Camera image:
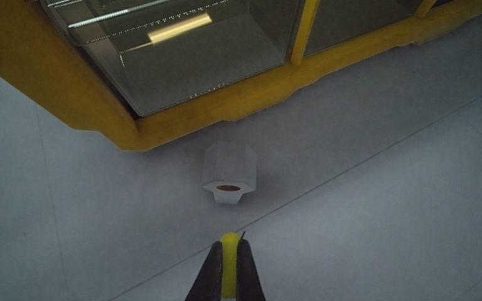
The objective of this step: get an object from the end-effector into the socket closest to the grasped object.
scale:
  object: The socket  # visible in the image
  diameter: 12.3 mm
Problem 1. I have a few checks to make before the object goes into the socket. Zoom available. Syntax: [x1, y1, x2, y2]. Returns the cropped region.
[140, 131, 310, 301]
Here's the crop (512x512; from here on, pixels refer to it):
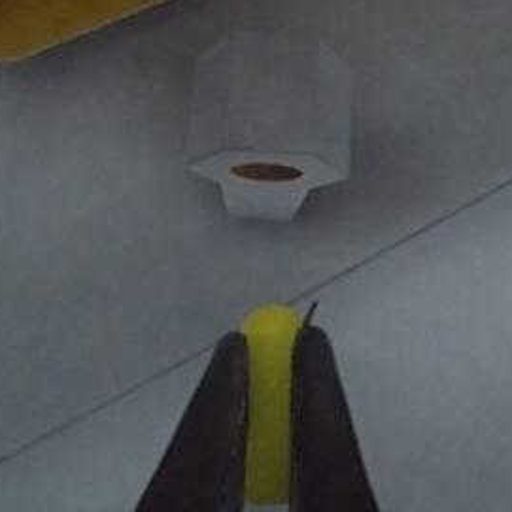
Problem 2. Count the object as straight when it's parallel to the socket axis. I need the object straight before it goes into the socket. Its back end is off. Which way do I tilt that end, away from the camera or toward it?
Toward the camera.
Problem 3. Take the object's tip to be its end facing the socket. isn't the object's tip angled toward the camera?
yes
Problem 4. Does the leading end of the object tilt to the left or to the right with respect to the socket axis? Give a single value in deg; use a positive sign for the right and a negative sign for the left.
-0.6
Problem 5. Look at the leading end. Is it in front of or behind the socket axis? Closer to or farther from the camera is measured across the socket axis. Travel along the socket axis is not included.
In front
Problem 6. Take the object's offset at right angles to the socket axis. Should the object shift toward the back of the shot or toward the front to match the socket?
Toward the back
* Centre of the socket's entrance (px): [267, 172]
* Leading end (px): [275, 304]
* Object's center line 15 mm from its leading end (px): [270, 414]
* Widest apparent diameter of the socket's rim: 73 px
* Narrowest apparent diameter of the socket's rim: 19 px
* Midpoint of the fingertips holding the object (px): [273, 355]
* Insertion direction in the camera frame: [0.04, -0.91, 0.41]
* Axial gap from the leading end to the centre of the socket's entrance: 20.9 mm
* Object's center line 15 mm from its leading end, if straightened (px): [269, 416]
